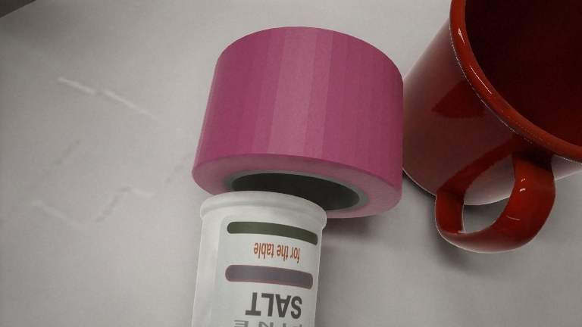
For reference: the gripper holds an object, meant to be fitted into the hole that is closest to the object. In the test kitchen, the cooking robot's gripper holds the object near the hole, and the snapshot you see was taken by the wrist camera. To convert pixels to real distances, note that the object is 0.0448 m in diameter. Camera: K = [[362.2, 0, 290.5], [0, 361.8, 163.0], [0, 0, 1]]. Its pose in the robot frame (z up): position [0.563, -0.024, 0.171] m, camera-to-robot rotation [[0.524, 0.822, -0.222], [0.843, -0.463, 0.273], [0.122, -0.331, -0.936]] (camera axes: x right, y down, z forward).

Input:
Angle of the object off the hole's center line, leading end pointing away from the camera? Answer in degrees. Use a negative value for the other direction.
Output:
5
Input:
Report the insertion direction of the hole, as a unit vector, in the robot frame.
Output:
[-0.78, 0.62, 0.00]
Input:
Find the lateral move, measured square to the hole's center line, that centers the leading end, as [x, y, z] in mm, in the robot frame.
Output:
[6.1, 7.6, 4.6]
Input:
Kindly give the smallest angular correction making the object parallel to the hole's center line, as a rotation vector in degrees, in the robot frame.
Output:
[3, 4, -2]
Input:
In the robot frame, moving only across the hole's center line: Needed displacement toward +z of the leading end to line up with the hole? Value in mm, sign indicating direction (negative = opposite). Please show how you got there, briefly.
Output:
Move to the right ≈ 10.1 mm, along [0.62, 0.78, 0.06]
Move further from the camera ≈ -4.0 mm, along [0.04, 0.05, -1.00]
z: 10.1 × 0.06 + -4.0 × -1.0 = 4.6 mm
=> 4.6
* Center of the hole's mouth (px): [294, 194]
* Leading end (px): [264, 211]
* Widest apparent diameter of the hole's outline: 129 px
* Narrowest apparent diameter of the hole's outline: 34 px
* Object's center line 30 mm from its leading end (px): [255, 299]
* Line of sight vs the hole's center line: 75°
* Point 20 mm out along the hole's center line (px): [288, 251]
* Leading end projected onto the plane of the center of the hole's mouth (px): [267, 193]
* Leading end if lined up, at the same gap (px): [292, 212]
